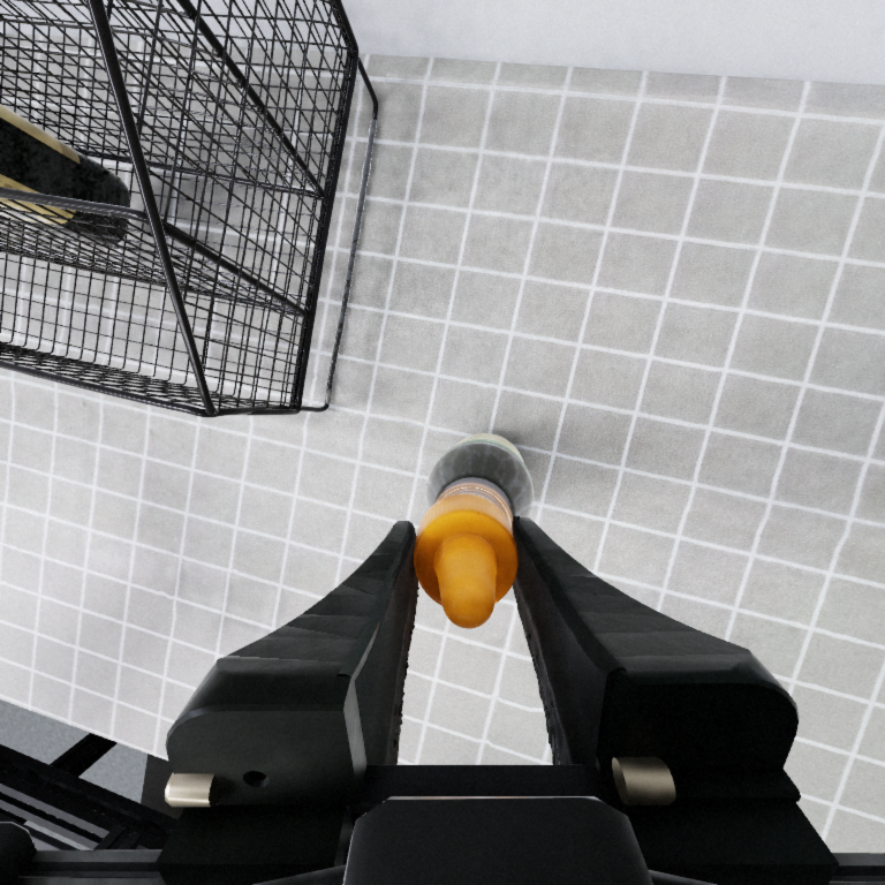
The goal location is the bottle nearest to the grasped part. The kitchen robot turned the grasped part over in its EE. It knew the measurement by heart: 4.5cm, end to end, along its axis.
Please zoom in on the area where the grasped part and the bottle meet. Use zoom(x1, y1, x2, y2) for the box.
zoom(360, 450, 550, 640)
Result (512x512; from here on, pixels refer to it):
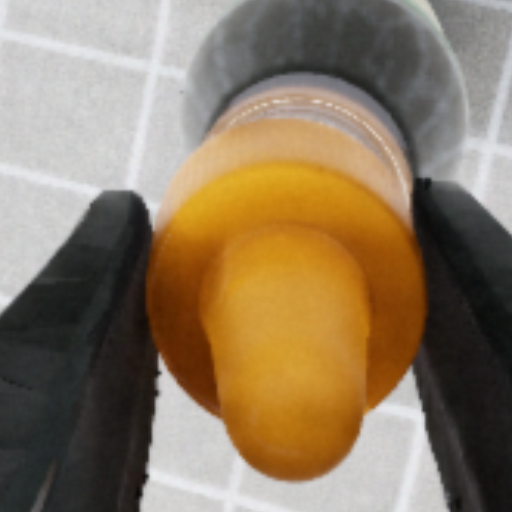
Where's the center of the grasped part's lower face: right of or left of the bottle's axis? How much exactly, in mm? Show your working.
Leading end at (283, 244), bottle at (298, 203)
Gap along the axis ≈ 17.5 mm
Pushed straight on, it lands at (295, 201)
Its miss has a component of 3.9 px left
Scale that way ≈ 7.24 px/mm
Offset = 3.9 / 7.24 = 0.5 mm
Answer: left, 0.5 mm
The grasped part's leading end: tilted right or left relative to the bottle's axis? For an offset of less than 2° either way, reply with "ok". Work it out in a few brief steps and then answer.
Leading end at (283, 244)
30 mm back along its center line: (289, 354)
If it were straight, that would be at (252, 354)
The difference has a component of 36.0 px right
At about 10.97 px/mm, that's 36.0 / 10.97 = 3.3 mm
Its rear end leans asin(3.3 / 30) = 6° that way, so its leading end points left
Answer: left
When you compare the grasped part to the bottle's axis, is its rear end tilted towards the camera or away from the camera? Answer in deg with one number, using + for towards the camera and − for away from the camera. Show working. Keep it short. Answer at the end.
If it were straight, the grasped part would be seen about 20° from end-on
It's seen about 19° from end-on
Its rear end leans 20 - 19 = 1° towards the camera, so its leading end points away from the camera
Answer: +1
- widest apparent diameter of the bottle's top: 189 px
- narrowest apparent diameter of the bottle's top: 179 px
